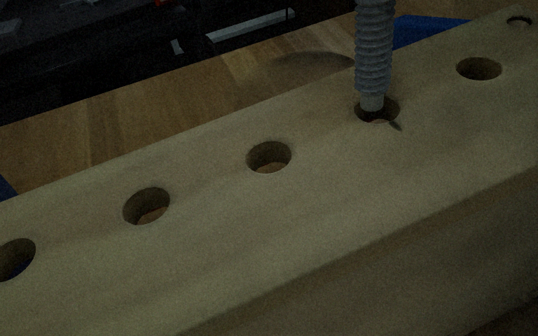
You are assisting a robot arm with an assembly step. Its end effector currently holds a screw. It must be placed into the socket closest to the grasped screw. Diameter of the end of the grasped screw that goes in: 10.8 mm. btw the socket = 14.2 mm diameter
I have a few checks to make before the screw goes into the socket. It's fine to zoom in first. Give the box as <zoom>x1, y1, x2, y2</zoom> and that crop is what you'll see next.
<zoom>270, 0, 470, 200</zoom>
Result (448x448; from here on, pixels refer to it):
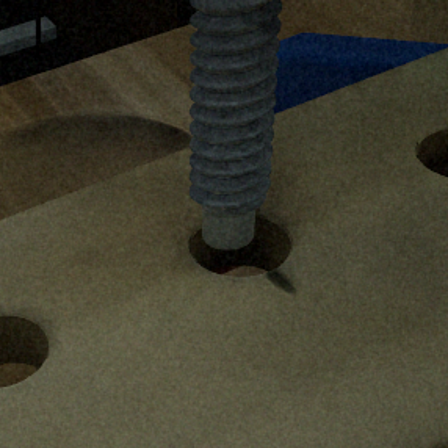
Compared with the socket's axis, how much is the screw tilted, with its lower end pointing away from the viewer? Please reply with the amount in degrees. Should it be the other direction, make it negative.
-6
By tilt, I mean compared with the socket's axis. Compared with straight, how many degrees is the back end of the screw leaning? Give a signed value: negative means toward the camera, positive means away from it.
+6°
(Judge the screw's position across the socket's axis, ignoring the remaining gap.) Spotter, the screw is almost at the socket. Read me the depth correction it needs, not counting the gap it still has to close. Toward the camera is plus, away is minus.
-1.9 mm
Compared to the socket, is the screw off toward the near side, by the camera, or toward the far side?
Toward the near side, 1.9 mm.
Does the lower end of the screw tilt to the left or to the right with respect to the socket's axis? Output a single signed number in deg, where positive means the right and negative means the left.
0
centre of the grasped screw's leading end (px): (227, 238)
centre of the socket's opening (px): (240, 243)
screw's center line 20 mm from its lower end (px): (232, 109)
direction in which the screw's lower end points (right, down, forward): [0.13, 0.75, 0.64]
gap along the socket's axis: 2.6 mm
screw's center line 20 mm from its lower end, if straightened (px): (231, 116)
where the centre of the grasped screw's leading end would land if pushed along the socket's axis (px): (227, 251)
